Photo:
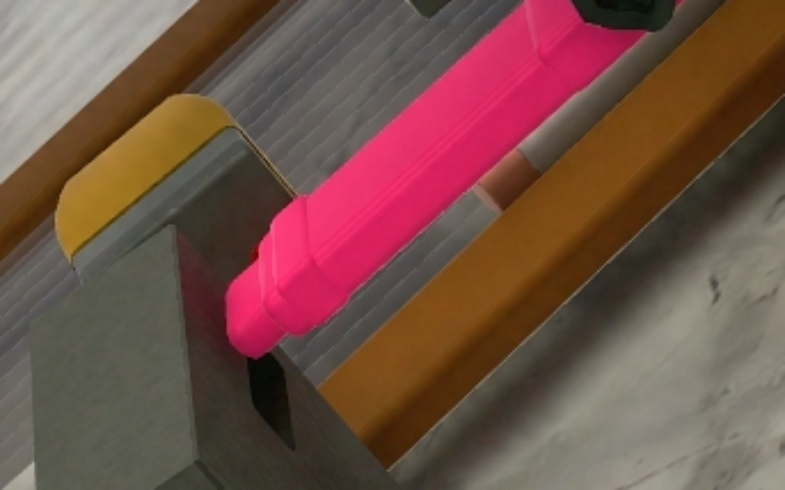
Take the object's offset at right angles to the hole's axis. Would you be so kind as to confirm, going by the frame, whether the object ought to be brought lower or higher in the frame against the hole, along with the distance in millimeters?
Lower, 9.9 mm
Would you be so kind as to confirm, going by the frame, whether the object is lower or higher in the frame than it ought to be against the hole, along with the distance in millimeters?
Higher, 9.9 mm
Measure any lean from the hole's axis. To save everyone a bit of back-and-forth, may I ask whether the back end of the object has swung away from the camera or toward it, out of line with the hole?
Toward
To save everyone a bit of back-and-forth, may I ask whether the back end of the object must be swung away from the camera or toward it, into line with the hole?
Away
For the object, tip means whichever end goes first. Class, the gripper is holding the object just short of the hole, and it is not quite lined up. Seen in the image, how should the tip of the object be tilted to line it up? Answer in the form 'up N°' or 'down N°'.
up 7°
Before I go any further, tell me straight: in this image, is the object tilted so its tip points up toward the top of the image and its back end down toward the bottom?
No
